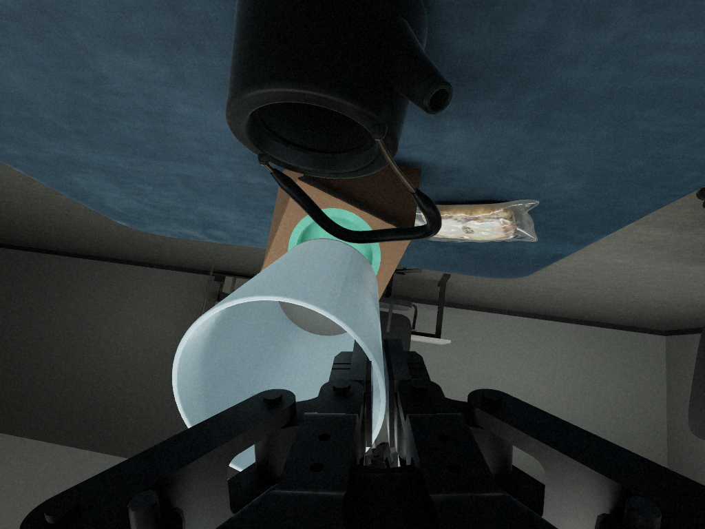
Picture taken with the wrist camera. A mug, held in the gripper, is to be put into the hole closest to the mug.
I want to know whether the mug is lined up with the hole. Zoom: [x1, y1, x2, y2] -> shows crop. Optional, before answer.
[210, 160, 490, 440]
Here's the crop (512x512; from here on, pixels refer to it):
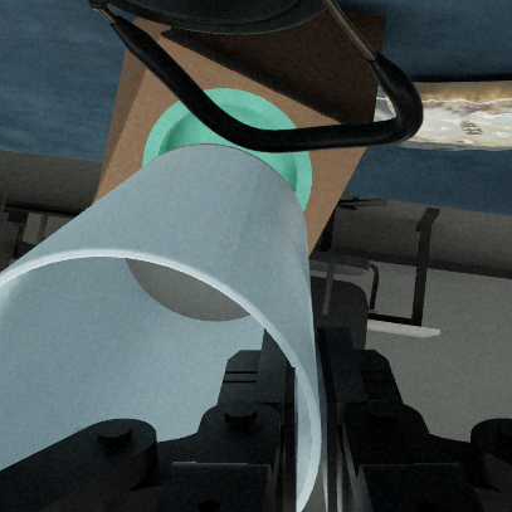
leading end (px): (211, 236)
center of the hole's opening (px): (225, 174)
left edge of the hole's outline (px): (156, 171)
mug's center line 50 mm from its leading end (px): (179, 304)
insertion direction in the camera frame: [0.16, -0.29, 0.94]
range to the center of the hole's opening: 33.2 cm
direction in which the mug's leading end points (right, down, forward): [0.10, -0.30, 0.95]
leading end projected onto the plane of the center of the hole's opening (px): (257, 163)
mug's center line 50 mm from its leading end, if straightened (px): (168, 302)
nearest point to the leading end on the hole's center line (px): (168, 249)
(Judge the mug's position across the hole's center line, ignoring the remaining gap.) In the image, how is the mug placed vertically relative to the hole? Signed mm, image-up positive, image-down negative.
+5.6 mm
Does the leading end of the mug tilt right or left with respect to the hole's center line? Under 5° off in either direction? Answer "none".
none
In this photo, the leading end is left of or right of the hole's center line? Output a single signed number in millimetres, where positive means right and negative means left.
14.6
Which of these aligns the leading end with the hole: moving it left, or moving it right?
left
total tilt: 3°
